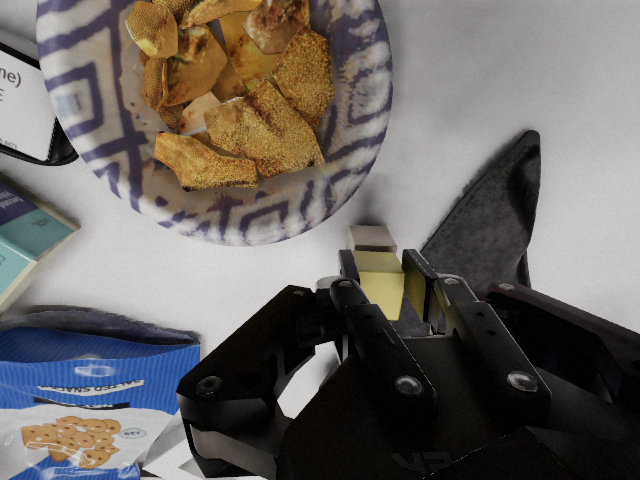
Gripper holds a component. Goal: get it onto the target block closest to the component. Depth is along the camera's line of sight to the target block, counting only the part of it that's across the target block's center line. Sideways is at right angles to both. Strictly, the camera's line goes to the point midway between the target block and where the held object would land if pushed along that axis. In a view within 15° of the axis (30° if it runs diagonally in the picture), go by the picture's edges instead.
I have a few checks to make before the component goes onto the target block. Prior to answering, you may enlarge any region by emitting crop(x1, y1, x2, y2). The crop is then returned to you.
crop(310, 220, 410, 320)
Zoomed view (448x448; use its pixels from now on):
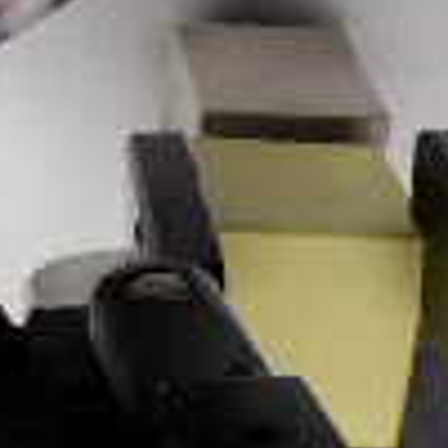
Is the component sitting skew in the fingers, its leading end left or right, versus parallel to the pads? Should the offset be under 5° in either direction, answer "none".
none
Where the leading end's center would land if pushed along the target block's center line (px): x=252, y=217
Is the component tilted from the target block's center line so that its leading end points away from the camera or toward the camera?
Away
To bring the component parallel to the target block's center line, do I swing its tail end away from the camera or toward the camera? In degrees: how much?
Away, 8°
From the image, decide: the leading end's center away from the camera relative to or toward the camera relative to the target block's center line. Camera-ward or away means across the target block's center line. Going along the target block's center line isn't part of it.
Away
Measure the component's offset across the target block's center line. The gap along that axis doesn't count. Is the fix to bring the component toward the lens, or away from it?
Toward the lens, 3.1 mm.
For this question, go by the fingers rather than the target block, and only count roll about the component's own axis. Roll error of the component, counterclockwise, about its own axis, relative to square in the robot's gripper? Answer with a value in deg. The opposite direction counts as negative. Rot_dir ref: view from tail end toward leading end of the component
-6
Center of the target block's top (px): x=286, y=183
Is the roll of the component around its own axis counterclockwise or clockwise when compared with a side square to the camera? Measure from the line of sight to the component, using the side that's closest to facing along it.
Clockwise
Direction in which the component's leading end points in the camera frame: [-0.03, -0.34, 0.94]
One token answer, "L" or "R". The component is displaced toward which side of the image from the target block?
L
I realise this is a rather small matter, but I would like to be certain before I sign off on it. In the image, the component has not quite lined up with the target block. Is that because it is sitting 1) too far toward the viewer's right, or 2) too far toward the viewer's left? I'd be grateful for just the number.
2
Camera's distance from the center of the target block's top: 20.3 cm
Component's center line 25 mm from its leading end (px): x=296, y=328
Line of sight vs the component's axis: 28°
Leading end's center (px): x=260, y=238
